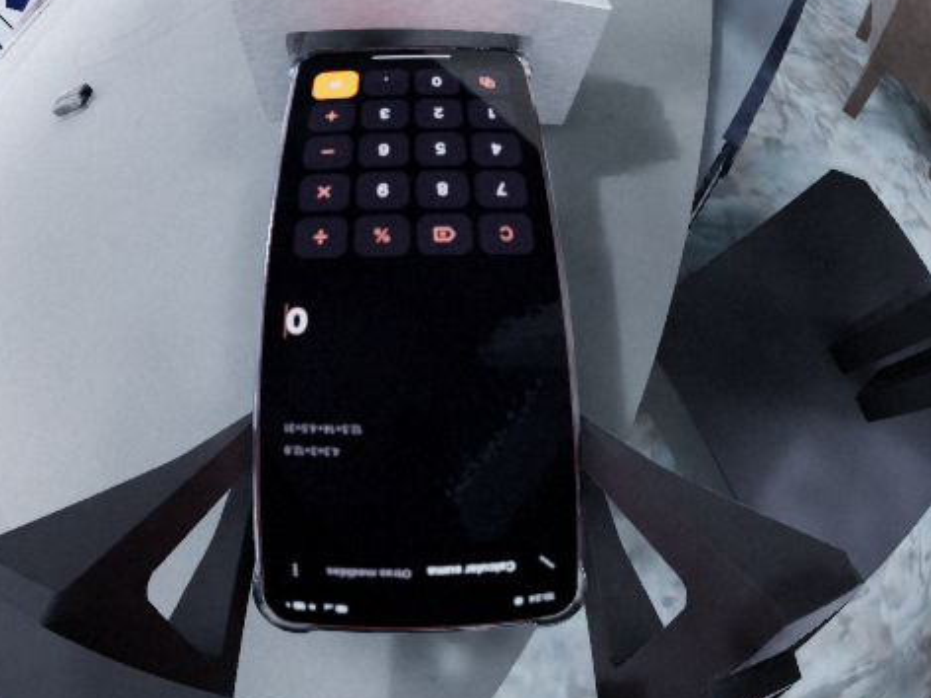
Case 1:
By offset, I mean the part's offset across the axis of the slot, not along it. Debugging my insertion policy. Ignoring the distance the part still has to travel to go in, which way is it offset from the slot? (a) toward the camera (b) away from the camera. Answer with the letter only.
b
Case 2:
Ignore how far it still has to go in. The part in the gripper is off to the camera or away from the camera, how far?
Away from the camera, 1.7 mm.
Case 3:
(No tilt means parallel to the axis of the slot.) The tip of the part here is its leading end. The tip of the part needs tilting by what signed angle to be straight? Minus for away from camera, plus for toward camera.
-4°
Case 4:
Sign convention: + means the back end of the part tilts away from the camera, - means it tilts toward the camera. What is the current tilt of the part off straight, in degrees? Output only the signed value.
+4
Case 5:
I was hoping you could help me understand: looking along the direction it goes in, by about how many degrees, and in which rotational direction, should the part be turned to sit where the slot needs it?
3° clockwise
